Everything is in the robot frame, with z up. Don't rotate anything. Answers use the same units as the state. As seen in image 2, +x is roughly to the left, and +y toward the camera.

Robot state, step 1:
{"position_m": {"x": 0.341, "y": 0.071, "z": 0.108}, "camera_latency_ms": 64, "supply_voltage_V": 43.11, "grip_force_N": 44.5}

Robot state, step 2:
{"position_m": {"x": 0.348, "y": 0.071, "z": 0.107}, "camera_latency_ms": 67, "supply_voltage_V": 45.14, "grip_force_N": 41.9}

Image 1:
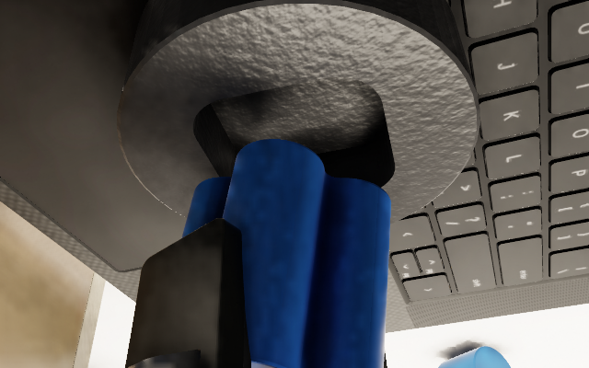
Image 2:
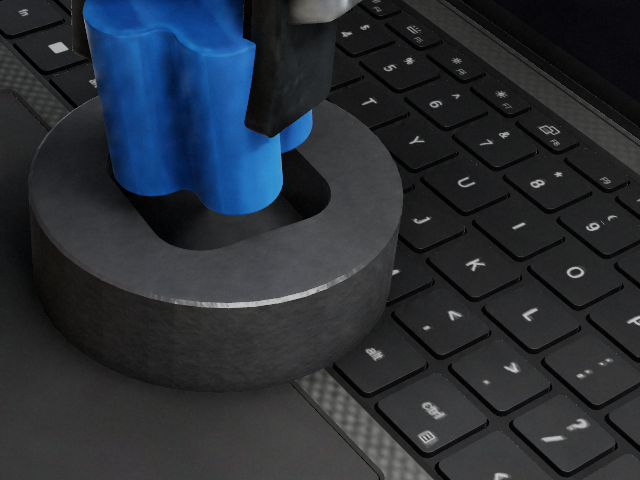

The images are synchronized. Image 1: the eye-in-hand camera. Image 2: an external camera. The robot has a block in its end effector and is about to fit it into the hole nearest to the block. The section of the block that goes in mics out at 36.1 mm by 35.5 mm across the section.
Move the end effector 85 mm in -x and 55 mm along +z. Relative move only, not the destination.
{"x": -0.085, "y": 0.000, "z": 0.055}
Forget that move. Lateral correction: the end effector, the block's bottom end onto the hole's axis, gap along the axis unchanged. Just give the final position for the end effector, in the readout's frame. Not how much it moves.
{"x": 0.347, "y": 0.068, "z": 0.107}
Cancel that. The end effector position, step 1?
{"x": 0.341, "y": 0.071, "z": 0.108}
